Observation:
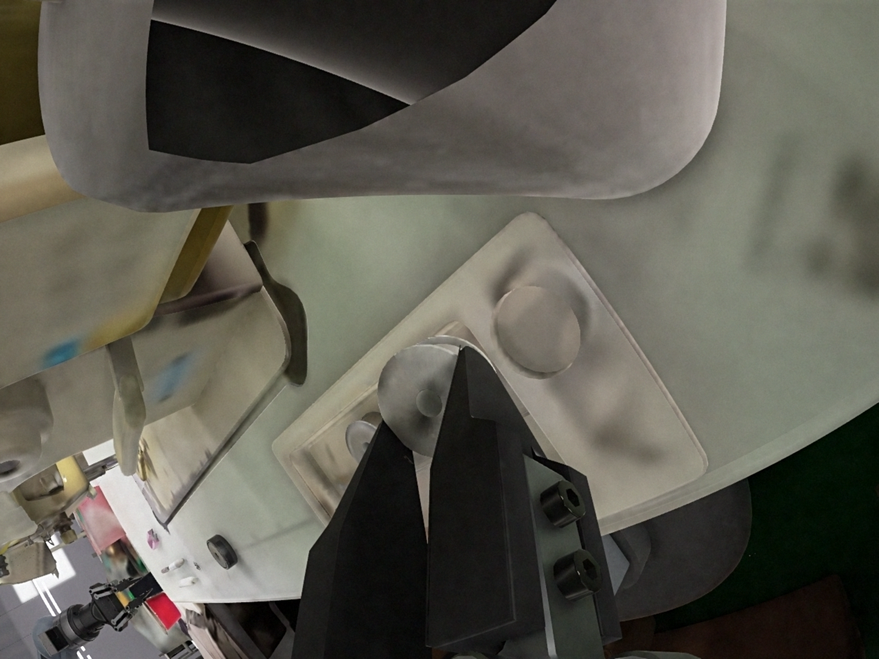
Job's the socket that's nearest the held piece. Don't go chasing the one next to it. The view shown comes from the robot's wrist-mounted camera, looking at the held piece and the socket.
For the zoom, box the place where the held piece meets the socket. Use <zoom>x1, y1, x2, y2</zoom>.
<zoom>330, 190, 620, 480</zoom>
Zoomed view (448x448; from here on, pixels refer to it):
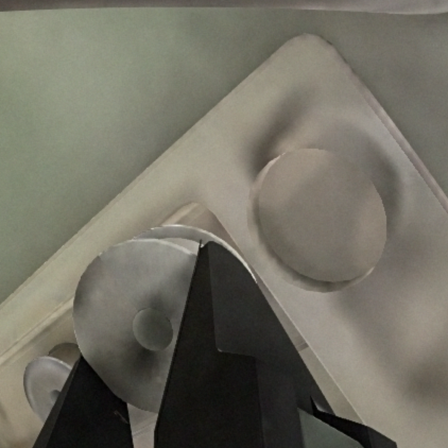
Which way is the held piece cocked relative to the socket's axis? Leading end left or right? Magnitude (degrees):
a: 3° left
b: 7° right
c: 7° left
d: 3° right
c
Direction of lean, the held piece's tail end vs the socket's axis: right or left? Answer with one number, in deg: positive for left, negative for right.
-7
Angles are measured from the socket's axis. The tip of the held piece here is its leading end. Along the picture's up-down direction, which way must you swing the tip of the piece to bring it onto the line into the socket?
Upward
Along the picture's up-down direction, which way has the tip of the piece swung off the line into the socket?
Downward
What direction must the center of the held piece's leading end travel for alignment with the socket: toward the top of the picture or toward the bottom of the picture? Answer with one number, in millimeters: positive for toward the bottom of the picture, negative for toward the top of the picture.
-5.0
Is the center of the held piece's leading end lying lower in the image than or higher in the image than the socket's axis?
lower
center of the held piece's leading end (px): x=182, y=307
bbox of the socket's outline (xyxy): [246, 148, 386, 292]
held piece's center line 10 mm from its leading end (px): x=153, y=329
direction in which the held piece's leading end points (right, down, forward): [0.41, -0.18, 0.89]
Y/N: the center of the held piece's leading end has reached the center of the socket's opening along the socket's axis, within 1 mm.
no
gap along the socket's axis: 33.0 mm
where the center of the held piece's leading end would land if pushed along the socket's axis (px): x=270, y=239
